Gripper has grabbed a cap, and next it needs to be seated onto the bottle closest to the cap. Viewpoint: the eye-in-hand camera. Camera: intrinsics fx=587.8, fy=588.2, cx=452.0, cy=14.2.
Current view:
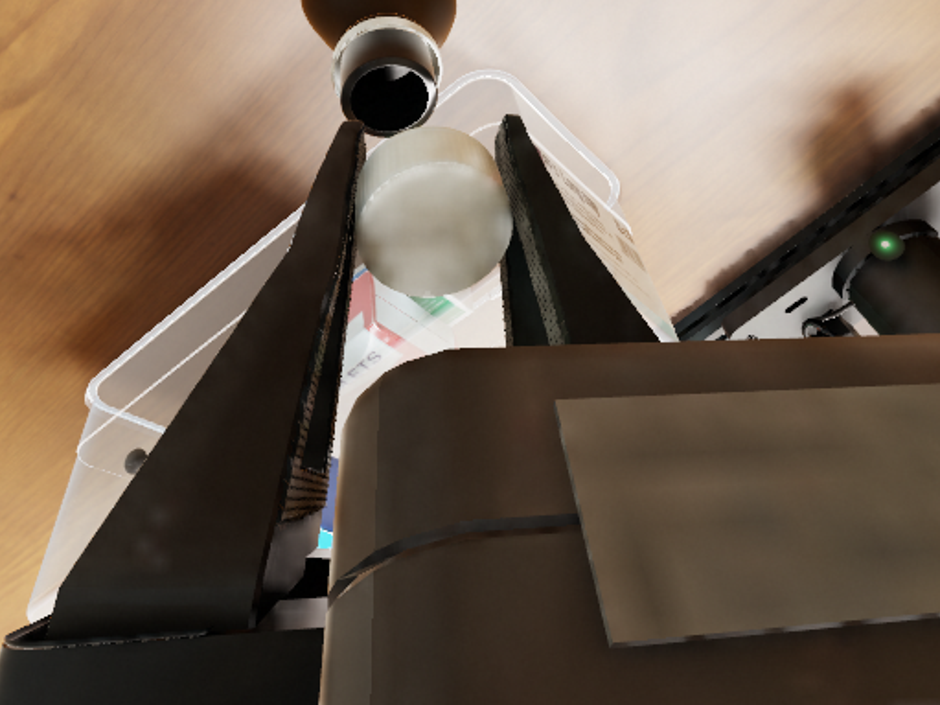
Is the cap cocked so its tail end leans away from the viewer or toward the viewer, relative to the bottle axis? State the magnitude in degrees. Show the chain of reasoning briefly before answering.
Leading end at [429, 192]
10 mm back along its center line: [433, 221]
If it were straight, that would be at [434, 228]
The difference has a component of 7.1 px toward the viewer
At about 3.8 px/mm, that's 7.1 / 3.8 = 1.9 mm
Its tail end leans asin(1.9 / 10) = 11° that way, so its leading end points away from the viewer
Answer: toward, 11 degrees
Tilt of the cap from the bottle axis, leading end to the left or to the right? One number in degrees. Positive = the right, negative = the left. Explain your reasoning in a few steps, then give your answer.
Leading end at [429, 192]
10 mm back along its center line: [433, 221]
If it were straight, that would be at [434, 228]
The difference has a component of 0.1 px to the left
At about 5.18 px/mm, that's 0.1 / 5.18 = 0.0 mm
Its tail end leans asin(0.0 / 10) = 0° that way
Answer: 0
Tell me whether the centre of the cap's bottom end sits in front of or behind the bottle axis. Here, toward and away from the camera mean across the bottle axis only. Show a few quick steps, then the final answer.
Leading end at [429, 192], bottle at [389, 99]
Gap along the axis ≈ 30.8 mm
Pushed straight on, it lands at [415, 107]
Its miss has a component of 11.3 px away from the viewer
Scale that way ≈ 3.27 px/mm
Offset = 11.3 / 3.27 = 3.5 mm
Answer: behind
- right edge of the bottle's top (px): [439, 92]
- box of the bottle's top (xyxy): [340, 57, 438, 139]
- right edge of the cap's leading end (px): [500, 181]
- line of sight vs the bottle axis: 34 degrees
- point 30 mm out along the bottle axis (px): [397, 181]
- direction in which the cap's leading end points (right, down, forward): [-0.13, -0.26, 0.96]
